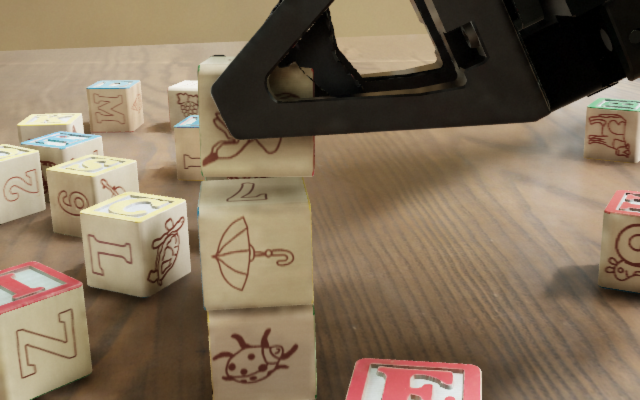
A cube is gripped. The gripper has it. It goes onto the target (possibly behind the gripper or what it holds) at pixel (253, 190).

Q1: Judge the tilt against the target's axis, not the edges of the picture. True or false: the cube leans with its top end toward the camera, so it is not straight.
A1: False
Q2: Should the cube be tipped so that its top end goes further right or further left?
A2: left
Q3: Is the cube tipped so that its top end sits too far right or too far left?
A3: right
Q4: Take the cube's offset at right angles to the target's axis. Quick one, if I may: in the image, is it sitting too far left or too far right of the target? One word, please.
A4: right
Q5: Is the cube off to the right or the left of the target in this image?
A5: The right
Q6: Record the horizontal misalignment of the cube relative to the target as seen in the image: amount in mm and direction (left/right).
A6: 2.6 mm right
